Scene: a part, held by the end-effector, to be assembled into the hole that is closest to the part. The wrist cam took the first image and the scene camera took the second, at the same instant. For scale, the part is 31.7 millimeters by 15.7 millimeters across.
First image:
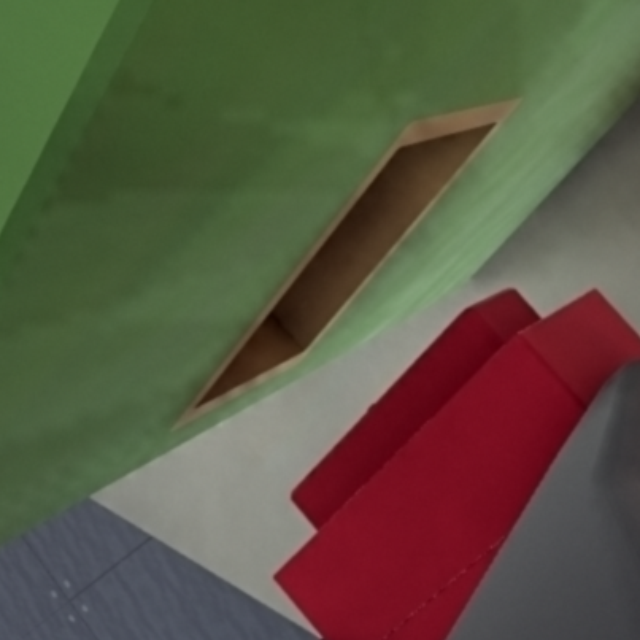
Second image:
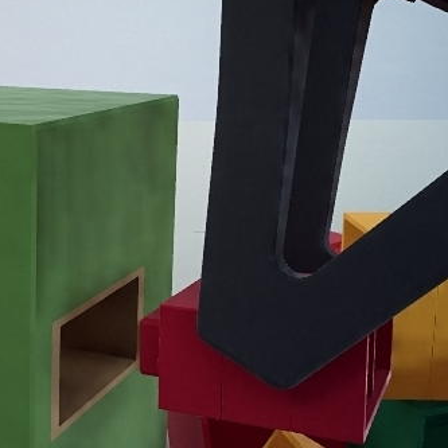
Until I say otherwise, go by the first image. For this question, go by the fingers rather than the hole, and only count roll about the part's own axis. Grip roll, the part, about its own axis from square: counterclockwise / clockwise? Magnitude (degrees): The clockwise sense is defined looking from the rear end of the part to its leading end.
7 degrees counterclockwise
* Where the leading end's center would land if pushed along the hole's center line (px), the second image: (101, 315)
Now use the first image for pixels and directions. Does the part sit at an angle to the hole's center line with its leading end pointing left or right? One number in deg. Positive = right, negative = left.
1
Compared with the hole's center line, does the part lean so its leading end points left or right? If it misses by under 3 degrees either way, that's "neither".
neither
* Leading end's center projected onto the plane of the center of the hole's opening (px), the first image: (302, 288)
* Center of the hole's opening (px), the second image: (102, 345)
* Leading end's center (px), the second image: (165, 327)
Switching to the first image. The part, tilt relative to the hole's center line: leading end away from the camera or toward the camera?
Away
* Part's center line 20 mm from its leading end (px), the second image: (289, 343)
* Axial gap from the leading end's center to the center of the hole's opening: 11 mm
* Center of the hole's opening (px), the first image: (342, 268)
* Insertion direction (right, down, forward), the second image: [-0.88, -0.09, 0.46]
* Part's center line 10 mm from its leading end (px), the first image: (477, 486)
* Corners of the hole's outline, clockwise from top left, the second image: (60, 326), (138, 275), (136, 360), (58, 427)
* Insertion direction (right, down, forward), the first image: [-0.67, -0.74, 0.06]
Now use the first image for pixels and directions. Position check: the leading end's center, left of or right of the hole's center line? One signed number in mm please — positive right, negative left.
-4
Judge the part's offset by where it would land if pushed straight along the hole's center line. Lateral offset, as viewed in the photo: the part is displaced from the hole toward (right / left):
Left
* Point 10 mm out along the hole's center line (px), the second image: (157, 355)
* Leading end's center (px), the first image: (395, 392)
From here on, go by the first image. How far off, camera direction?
4 mm too close to the camera.
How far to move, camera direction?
4 mm away from the camera.
